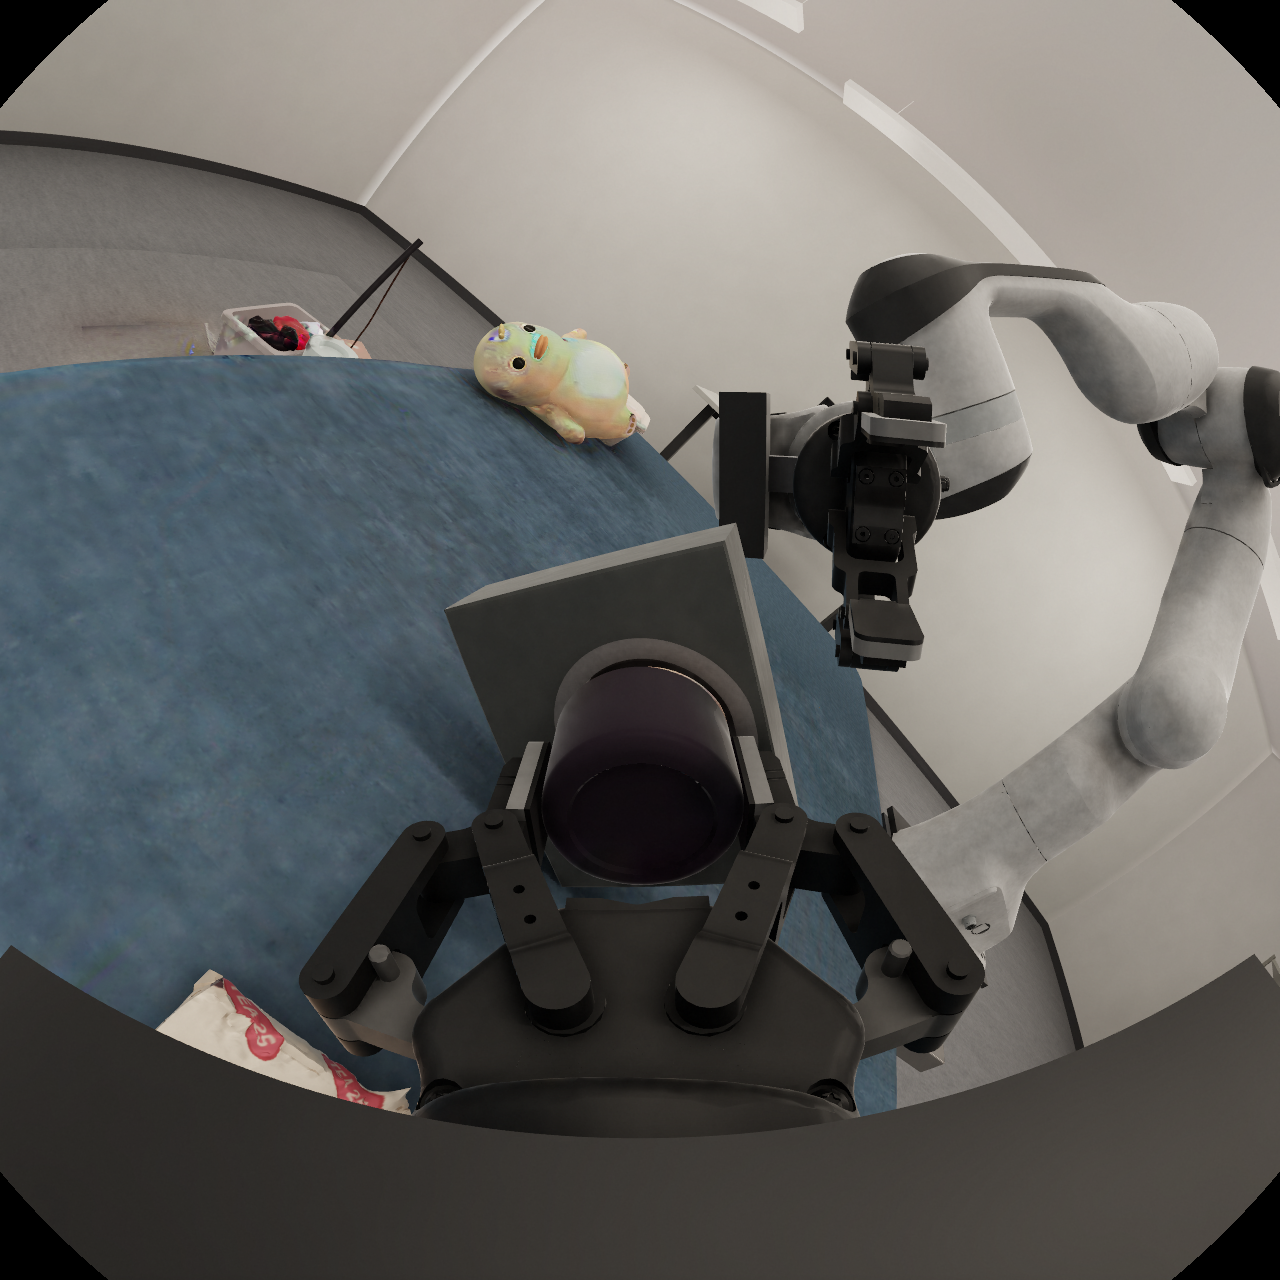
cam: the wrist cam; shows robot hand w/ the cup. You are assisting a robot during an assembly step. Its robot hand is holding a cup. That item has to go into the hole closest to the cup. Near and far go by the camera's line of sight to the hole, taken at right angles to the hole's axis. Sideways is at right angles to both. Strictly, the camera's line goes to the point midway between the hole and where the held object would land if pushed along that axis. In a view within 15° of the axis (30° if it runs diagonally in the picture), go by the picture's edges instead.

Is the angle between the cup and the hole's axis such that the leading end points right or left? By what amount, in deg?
left, 14°

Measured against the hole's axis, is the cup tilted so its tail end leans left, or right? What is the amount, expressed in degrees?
right, 14°

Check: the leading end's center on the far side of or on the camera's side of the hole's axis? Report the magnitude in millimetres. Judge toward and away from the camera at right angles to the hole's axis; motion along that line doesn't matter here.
camera's side, 3.8 mm

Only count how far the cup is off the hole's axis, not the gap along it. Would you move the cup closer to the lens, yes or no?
No

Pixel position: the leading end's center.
(643, 741)

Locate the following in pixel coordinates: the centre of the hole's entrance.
(652, 736)

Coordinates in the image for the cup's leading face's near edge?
(676, 669)

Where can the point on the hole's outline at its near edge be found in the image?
(686, 667)

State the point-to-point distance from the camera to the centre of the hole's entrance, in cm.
20.5 cm

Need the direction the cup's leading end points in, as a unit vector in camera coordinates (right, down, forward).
[0.01, -0.38, 0.93]

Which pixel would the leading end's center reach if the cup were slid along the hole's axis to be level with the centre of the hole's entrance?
(651, 726)

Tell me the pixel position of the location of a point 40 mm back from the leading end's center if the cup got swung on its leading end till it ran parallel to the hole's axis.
(607, 813)

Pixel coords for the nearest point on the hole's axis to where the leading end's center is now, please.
(645, 752)
